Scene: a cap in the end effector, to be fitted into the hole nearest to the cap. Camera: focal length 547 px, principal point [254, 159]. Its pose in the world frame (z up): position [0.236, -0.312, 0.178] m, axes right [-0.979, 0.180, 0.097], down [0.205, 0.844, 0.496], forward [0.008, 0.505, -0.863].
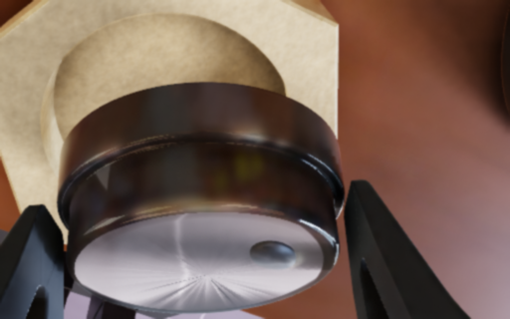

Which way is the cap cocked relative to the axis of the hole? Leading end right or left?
Left
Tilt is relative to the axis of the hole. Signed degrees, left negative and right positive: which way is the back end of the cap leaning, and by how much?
+1.6°
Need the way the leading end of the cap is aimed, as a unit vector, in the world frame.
[-0.09, -0.44, -0.89]
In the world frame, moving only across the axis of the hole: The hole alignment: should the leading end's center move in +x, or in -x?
+x
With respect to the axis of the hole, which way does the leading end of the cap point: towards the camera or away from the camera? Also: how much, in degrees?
Towards, 26.5°
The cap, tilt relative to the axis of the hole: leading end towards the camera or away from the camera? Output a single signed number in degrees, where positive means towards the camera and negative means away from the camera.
26.5
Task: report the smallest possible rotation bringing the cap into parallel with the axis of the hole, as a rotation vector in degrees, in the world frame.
[26, -5, 0]
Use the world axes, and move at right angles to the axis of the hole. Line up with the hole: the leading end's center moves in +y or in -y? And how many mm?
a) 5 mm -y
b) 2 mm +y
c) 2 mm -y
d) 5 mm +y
c
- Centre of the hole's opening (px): [171, 137]
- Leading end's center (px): [203, 173]
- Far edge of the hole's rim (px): [170, 237]
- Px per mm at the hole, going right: 4.0
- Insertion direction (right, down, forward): [-0.10, -0.50, 0.86]
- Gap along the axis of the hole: 19 mm
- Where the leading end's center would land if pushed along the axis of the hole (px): [202, 136]
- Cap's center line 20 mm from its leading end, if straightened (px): [205, 226]
